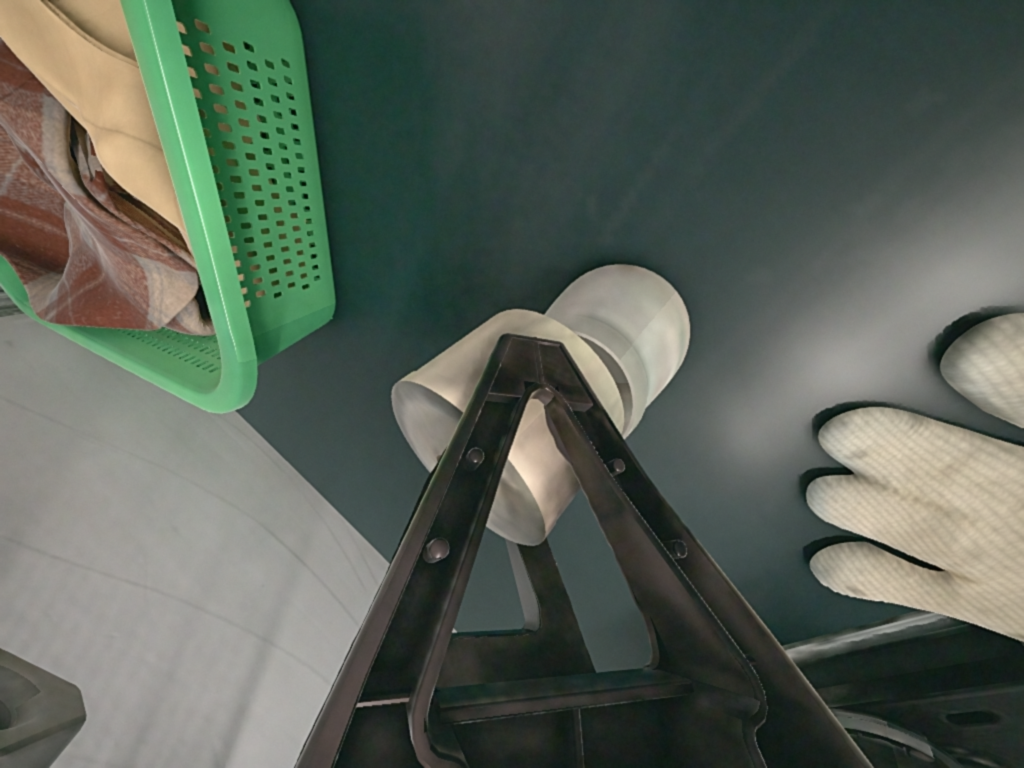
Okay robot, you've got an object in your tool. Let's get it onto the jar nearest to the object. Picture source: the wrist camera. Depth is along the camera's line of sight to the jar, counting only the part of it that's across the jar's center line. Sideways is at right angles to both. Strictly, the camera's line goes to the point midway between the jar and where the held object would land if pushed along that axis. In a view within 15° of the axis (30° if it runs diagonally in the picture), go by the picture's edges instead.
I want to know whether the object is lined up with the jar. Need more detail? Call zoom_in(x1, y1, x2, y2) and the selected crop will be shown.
zoom_in(430, 210, 730, 510)
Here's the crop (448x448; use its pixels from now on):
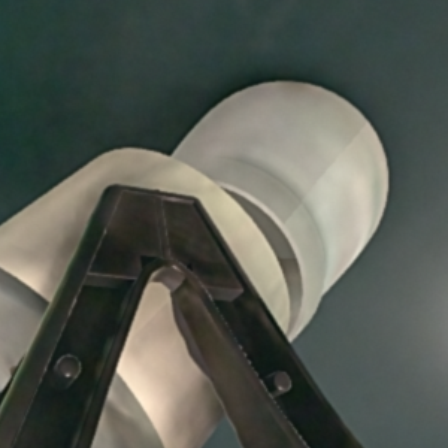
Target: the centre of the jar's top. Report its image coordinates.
(197, 281)
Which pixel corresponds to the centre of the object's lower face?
(171, 265)
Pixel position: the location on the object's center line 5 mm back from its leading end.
(155, 280)
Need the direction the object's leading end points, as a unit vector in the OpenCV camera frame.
[0.64, -0.57, 0.51]
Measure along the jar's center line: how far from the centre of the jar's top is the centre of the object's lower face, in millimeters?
11.3 mm
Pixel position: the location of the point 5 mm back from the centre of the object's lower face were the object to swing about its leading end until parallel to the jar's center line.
(161, 275)
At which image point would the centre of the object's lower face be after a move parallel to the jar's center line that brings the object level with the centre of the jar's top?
(191, 244)
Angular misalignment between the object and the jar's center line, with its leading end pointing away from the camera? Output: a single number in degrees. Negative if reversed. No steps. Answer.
-23.1
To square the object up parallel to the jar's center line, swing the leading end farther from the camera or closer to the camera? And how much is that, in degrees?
23.1° farther
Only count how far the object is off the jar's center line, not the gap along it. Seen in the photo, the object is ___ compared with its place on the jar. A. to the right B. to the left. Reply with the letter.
B
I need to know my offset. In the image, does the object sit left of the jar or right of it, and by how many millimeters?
Left of it, 6.2 mm
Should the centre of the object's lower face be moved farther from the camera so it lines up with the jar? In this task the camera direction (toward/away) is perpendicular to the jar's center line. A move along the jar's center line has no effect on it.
Yes
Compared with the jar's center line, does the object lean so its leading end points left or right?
Right
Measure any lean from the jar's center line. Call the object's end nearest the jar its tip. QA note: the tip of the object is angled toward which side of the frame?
Right
